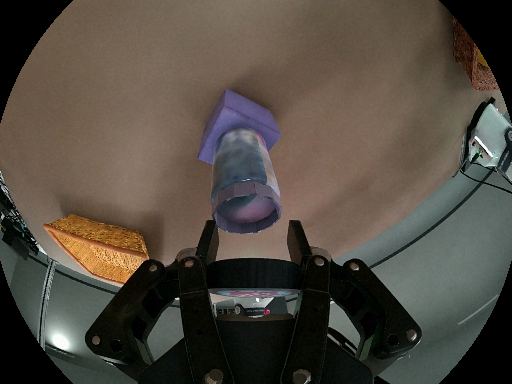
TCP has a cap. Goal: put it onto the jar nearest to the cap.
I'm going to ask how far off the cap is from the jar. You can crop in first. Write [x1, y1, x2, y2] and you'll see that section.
[170, 170, 340, 340]
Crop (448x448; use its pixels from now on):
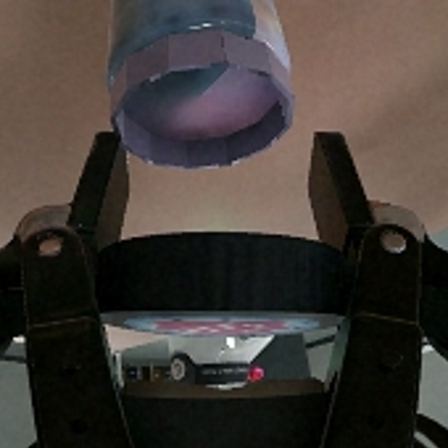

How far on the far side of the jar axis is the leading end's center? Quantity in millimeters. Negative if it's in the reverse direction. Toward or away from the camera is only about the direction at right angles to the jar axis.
2.5

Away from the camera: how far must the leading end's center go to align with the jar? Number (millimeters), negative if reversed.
-2.5

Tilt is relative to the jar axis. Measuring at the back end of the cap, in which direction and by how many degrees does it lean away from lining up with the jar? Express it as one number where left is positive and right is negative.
+7.3°

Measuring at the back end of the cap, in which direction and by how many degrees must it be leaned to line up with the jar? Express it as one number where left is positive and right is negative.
-7.3°

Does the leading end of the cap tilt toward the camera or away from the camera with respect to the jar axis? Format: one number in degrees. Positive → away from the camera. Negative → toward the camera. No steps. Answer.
-4.3

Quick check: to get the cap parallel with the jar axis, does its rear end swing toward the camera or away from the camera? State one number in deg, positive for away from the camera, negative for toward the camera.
-4.3
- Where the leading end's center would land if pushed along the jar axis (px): (204, 129)
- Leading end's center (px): (221, 266)
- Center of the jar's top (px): (204, 124)
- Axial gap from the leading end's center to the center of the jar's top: 35.4 mm
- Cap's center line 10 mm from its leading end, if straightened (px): (227, 310)
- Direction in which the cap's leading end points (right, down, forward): [0.00, -0.79, 0.61]
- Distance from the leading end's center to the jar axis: 2.5 mm
